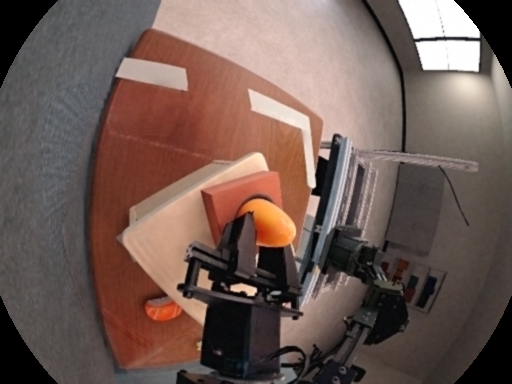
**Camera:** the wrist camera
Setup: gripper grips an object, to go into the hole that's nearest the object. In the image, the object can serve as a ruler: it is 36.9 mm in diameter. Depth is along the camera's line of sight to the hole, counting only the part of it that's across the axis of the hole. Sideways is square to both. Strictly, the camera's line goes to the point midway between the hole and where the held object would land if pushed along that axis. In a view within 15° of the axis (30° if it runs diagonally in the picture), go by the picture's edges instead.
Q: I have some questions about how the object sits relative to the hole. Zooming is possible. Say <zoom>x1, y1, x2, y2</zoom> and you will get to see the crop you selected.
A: <zoom>200, 160, 330, 290</zoom>
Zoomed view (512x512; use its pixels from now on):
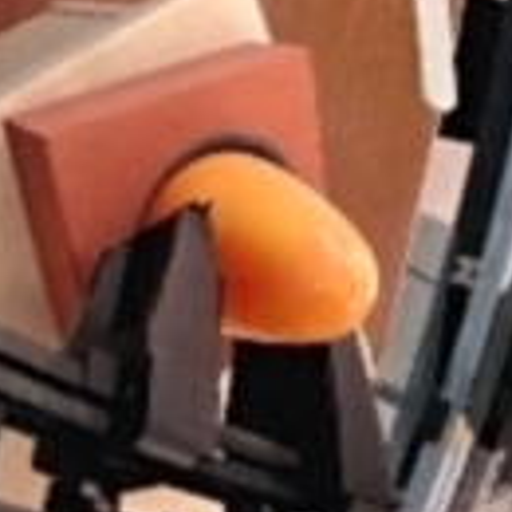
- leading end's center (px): (221, 238)
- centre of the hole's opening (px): (225, 238)
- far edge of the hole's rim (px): (286, 266)
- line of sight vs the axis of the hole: 41°
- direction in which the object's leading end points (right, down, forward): [-0.49, -0.09, 0.87]
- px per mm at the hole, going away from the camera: 3.5
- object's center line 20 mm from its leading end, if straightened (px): (284, 267)
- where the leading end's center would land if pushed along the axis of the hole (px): (214, 235)
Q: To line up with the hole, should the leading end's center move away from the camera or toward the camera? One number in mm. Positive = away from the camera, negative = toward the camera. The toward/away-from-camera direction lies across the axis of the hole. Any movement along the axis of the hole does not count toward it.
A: 3
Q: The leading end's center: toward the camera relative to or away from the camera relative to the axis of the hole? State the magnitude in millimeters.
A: 3 mm toward
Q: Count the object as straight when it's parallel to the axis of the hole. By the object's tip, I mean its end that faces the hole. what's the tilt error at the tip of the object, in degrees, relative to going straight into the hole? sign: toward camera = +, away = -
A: -9°
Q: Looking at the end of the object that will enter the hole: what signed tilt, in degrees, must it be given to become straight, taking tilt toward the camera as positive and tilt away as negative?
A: 9°
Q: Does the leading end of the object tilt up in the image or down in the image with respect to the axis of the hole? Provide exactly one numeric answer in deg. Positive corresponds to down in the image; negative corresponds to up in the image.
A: 0
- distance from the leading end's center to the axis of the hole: 3 mm
